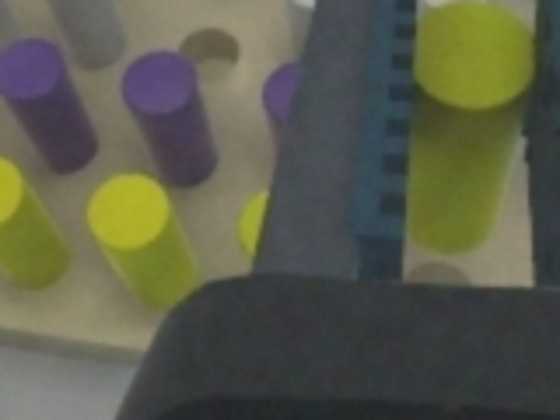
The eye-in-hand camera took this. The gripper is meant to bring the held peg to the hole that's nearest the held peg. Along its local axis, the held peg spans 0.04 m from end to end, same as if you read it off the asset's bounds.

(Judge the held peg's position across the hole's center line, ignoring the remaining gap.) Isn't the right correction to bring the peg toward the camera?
No
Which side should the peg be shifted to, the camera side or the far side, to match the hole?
The far side, 4.1 mm.
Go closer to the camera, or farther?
Farther.
